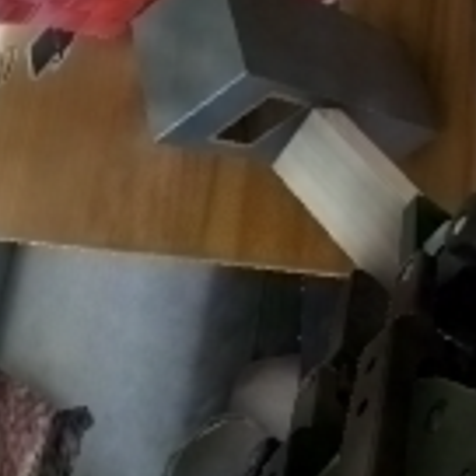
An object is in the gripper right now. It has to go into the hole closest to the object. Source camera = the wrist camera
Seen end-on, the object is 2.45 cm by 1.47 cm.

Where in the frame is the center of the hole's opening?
[259, 121]
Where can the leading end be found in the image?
[305, 137]
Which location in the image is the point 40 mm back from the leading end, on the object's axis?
[388, 226]
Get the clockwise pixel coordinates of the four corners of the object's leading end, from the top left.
[313, 106], [339, 108], [298, 165], [270, 166]
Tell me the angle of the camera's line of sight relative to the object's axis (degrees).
64°
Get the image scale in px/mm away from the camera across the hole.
1.5
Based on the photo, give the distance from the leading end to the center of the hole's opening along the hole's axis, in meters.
0.0062 m
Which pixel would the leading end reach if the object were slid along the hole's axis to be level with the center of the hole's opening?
[300, 120]
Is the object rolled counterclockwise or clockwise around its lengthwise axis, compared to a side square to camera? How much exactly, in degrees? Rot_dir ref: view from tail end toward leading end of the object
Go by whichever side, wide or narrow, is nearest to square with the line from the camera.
Counterclockwise, 25°
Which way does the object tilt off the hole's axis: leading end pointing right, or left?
Left
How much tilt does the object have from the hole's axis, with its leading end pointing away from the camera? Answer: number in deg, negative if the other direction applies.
5
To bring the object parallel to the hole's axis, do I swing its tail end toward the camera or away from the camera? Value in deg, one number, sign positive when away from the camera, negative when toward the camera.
5
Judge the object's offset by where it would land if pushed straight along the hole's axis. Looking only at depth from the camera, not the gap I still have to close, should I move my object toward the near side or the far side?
Toward the near side.
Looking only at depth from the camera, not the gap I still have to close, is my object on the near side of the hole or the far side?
It's on the far side.
